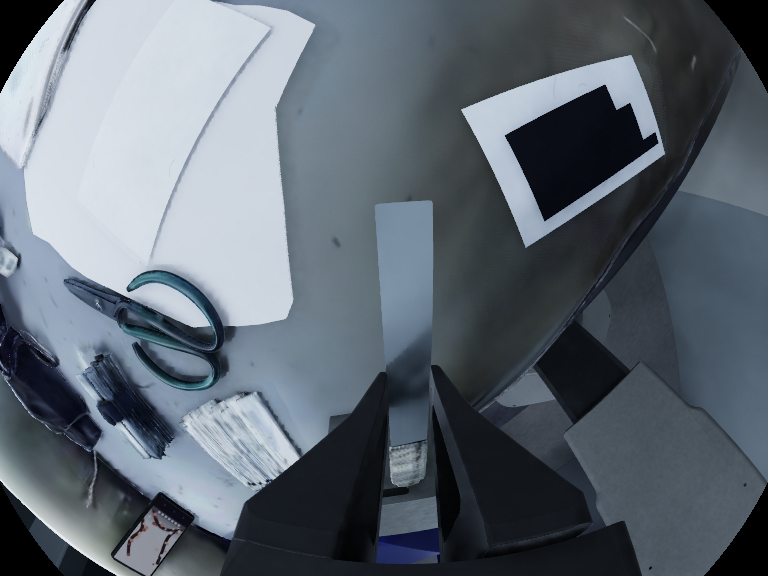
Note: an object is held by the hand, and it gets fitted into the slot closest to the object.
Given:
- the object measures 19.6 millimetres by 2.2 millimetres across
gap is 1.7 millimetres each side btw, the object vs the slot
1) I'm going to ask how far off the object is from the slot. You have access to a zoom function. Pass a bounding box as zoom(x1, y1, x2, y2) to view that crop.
zoom(340, 390, 480, 530)
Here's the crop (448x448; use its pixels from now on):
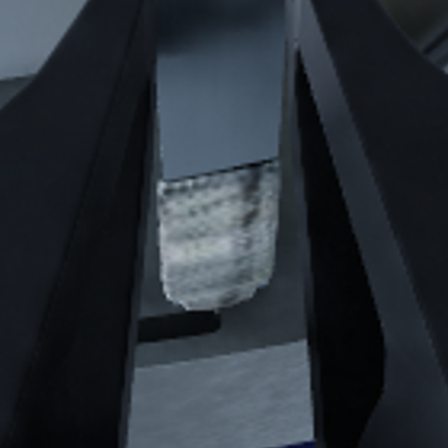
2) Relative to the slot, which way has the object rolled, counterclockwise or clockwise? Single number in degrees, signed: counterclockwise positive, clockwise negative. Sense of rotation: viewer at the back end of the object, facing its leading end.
7.6
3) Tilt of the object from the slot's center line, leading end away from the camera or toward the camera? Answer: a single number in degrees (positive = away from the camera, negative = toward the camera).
3.3
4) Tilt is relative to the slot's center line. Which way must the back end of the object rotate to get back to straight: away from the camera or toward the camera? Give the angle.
Away from the camera, 3.3°
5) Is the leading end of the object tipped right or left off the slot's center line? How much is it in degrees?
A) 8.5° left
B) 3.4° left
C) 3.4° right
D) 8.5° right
A
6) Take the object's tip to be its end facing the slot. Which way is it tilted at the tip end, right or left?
left
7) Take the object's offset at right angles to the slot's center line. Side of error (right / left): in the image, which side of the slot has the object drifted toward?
Right
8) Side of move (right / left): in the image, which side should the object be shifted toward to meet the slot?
Left
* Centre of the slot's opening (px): [158, 328]
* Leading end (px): [218, 303]
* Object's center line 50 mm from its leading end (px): [219, 143]
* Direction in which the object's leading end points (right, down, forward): [0.05, 0.91, 0.40]
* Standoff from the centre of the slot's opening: 3.1 mm
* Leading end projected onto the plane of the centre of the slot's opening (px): [221, 310]
